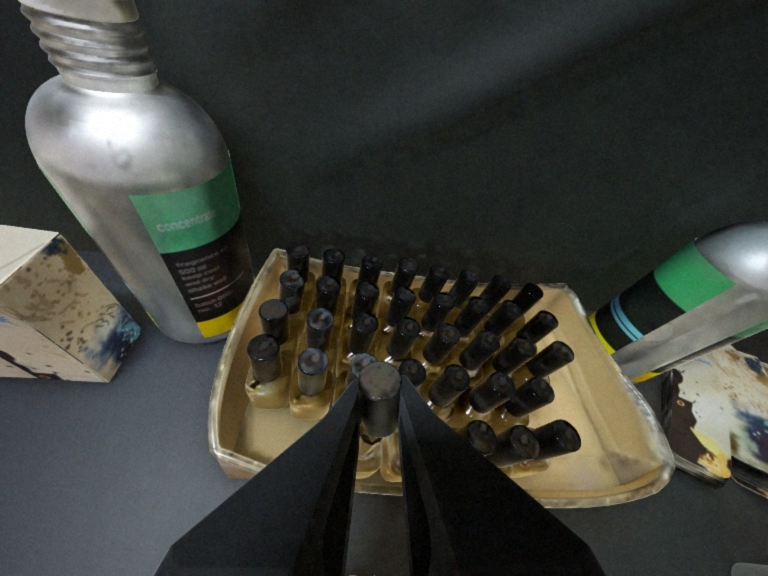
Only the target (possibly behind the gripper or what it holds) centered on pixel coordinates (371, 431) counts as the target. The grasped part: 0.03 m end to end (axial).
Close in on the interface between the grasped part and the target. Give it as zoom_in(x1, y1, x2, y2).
zoom_in(350, 340, 470, 460)
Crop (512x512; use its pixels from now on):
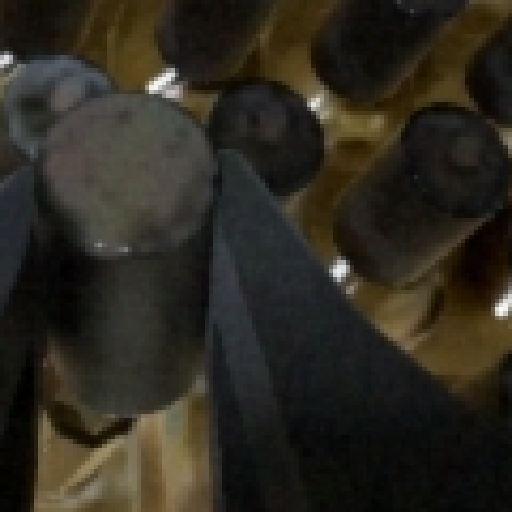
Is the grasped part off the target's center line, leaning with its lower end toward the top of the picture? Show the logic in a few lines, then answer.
Lower end at (129, 337)
20 mm back along its center line: (127, 227)
If it were straight, that would be at (177, 270)
The difference has a component of 42.8 px toward the top of the picture
At about 11.85 px/mm, that's 42.8 / 11.85 = 3.6 mm
Its back end leans asin(3.6 / 20) = 10° that way, so its lower end points toward the bottom of the picture
Final answer: No
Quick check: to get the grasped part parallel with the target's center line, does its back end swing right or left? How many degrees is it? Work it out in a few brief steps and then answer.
Lower end at (129, 337)
20 mm back along its center line: (127, 227)
If it were straight, that would be at (177, 270)
The difference has a component of 48.0 px left
At about 11.38 px/mm, that's 48.0 / 11.38 = 4.2 mm
Its back end leans asin(4.2 / 20) = 12° that way, so its lower end points right
Final answer: 12° right
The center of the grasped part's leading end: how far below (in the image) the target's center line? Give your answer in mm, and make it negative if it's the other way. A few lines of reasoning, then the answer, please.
Lower end at (129, 337), target at (91, 388)
Gap along the axis ≈ 19.9 mm
Pushed straight on, it lands at (92, 388)
Its miss has a component of 0.3 px toward the top of the picture
Scale that way ≈ 9.96 px/mm
Offset = 0.3 / 9.96 = 0.0 mm
Final answer: 0.0
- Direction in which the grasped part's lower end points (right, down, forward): [0.00, 0.78, 0.63]
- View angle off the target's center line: 16°
